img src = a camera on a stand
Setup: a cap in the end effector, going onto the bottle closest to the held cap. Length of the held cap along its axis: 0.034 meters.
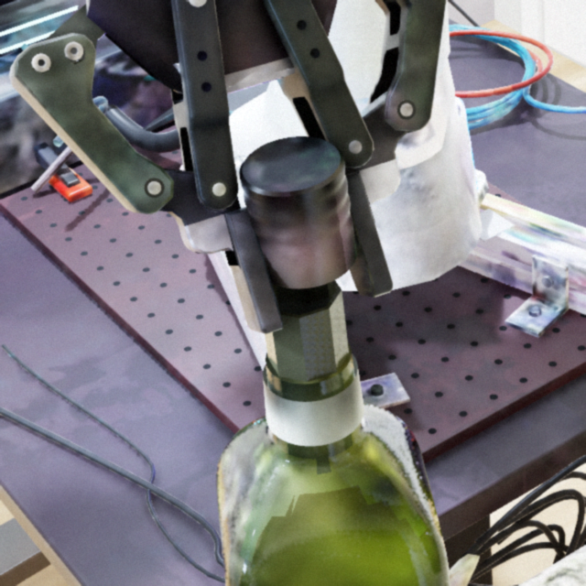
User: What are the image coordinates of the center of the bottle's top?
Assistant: (300, 292)
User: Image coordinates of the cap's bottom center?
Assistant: (306, 257)
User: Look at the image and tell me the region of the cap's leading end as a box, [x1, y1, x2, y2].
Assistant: [256, 227, 356, 288]
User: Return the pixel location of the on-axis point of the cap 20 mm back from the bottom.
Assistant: (297, 203)
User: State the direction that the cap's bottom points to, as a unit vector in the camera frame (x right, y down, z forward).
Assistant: [0.14, 0.78, 0.61]
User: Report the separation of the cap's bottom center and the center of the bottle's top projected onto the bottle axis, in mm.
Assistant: 14
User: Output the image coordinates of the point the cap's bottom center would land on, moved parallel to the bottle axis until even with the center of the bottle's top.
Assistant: (311, 293)
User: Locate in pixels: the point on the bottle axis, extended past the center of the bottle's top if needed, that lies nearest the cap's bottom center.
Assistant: (295, 256)
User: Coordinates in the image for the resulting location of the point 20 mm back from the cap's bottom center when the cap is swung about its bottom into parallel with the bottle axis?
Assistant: (299, 203)
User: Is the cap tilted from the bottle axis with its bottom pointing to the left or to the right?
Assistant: Right
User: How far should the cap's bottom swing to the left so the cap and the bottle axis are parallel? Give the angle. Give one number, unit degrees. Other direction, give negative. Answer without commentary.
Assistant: 2
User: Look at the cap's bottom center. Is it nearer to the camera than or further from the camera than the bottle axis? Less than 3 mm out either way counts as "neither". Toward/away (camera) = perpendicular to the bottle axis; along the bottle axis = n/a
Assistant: neither
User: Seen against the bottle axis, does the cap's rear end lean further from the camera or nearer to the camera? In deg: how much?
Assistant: 0°
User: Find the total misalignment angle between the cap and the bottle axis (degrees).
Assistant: 2
